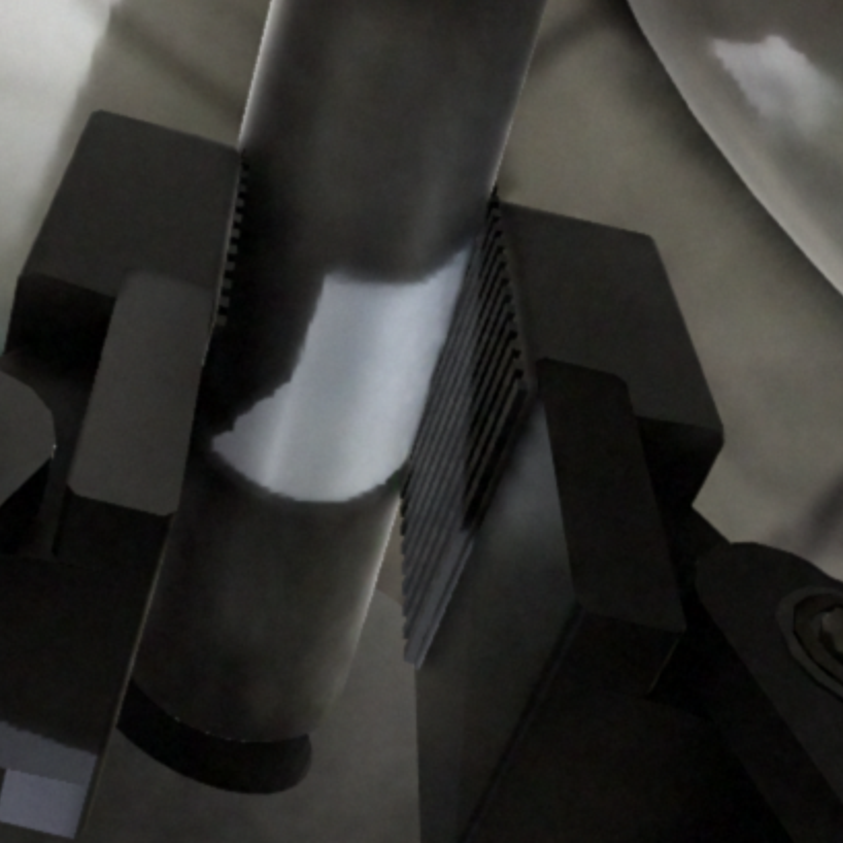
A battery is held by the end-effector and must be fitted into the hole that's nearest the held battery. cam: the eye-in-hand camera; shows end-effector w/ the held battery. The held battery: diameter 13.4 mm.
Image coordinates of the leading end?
(230,666)

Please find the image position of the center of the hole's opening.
(200,707)

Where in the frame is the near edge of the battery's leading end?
(201,737)

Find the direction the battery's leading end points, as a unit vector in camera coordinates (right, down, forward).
[-0.21, 0.93, 0.30]

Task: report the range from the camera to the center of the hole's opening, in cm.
9.3 cm

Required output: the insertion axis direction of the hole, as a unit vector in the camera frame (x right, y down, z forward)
[-0.38, 0.91, 0.17]

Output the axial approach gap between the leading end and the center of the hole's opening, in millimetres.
3.1 mm

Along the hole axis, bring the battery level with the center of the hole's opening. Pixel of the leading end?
(210,710)

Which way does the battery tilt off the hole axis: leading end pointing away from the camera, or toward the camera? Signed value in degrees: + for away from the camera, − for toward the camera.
+9

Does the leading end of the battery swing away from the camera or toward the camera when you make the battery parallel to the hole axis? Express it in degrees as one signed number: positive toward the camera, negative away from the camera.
+9

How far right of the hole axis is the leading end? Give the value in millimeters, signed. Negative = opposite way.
+0.6

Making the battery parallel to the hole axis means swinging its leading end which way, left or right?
Left
